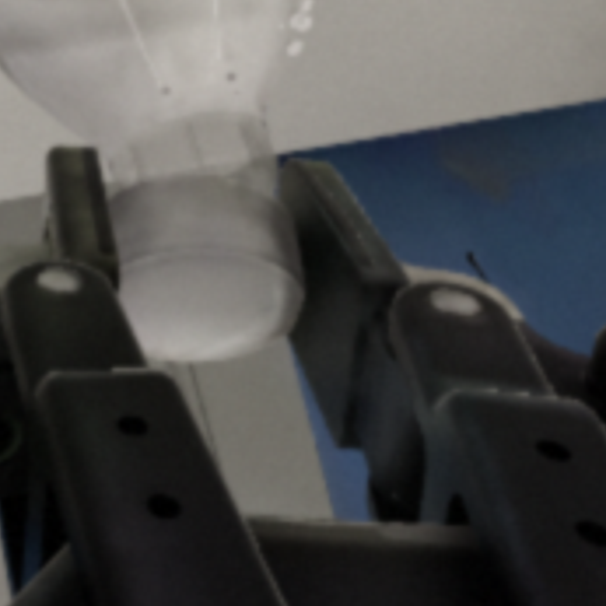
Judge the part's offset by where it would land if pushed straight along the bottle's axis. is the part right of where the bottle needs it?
no
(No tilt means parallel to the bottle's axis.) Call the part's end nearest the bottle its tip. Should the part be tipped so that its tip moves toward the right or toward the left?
Its tip should move toward the left.
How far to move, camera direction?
5 mm away from the camera.
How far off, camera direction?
5 mm too close to the camera.
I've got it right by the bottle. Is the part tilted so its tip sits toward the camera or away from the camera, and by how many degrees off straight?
Tip away from the camera, 12°
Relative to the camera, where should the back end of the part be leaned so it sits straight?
Away from the camera
